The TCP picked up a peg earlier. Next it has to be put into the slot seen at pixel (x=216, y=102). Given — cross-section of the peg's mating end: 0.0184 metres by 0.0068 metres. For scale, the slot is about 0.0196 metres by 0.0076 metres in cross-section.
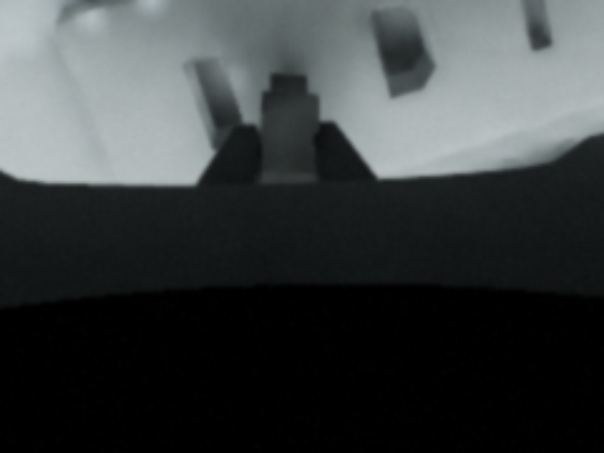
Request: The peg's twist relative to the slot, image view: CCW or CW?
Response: CW
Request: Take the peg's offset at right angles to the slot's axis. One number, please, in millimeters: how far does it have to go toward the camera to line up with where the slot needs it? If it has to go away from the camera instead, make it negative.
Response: +1.8 mm
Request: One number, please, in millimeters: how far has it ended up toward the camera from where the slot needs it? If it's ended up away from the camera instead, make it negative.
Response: -1.8 mm
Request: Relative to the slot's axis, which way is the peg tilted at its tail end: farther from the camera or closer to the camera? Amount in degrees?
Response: Farther, 7.0 degrees
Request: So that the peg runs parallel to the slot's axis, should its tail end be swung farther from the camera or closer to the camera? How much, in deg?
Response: Closer, 7.0 degrees
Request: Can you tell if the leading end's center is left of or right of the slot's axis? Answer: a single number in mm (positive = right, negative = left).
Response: 13.1
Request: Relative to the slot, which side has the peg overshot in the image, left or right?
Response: Right
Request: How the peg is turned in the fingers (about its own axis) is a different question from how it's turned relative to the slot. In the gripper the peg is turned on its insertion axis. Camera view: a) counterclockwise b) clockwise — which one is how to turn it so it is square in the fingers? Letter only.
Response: a
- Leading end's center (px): (284, 116)
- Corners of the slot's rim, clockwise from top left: (181, 62), (219, 51), (249, 141), (212, 151)
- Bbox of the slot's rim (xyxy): [181, 51, 249, 151]
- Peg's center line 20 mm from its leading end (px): (286, 177)
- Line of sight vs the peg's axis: 31.0 degrees
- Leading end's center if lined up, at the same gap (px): (215, 105)
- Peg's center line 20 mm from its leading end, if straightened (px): (287, 164)
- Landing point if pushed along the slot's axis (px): (284, 113)
